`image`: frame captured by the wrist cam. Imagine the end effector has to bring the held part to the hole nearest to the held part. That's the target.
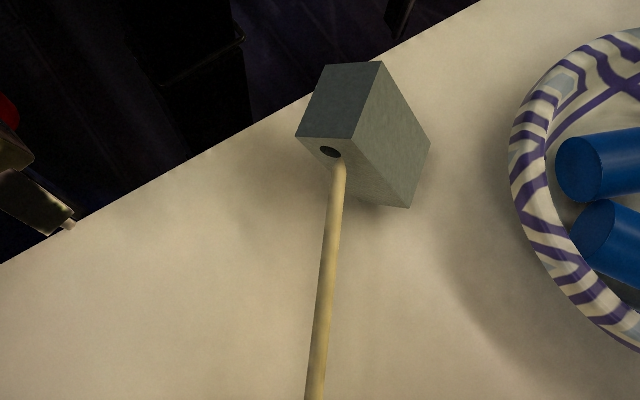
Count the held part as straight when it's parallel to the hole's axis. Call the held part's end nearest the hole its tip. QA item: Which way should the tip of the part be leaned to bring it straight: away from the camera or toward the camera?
The tip should be leaned 2° toward the camera.

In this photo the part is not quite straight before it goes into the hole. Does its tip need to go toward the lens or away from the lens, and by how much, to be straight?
Toward the lens, 2°

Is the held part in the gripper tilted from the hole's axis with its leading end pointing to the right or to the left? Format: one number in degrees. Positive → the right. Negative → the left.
-14

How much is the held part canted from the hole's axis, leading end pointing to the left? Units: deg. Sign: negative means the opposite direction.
14

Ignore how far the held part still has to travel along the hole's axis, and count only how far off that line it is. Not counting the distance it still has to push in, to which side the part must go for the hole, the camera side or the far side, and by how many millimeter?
To the far side, 2.2 mm.

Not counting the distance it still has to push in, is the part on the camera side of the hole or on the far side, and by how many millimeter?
On the camera side, 2.2 mm.

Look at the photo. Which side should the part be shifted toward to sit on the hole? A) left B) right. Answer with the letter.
A
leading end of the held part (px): [340, 158]
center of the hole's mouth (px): [330, 151]
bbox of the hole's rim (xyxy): [319, 145, 341, 157]
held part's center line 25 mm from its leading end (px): [332, 224]
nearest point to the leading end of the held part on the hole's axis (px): [328, 156]
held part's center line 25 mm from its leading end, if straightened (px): [315, 220]
